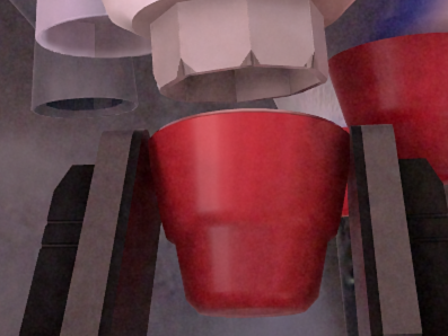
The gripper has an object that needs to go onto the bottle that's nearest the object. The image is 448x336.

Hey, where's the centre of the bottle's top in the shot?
[244, 85]
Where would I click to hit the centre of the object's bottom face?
[250, 142]
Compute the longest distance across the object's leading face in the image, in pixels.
206
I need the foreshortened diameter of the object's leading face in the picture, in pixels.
64
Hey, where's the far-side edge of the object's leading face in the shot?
[251, 170]
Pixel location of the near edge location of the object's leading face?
[248, 106]
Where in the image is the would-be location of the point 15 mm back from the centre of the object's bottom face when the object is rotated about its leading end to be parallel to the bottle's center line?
[257, 230]
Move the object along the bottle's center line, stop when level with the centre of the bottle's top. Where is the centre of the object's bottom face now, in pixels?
[246, 95]
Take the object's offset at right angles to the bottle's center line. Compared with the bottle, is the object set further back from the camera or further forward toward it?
Further back
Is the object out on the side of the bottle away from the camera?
Yes
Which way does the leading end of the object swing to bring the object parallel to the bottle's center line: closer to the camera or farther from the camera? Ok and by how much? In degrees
10 degrees closer
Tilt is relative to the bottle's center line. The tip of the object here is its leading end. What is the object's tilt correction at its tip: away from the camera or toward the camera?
The tip needs 10° toward the camera.
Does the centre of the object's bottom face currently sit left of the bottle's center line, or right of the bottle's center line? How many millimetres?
0.3 mm right
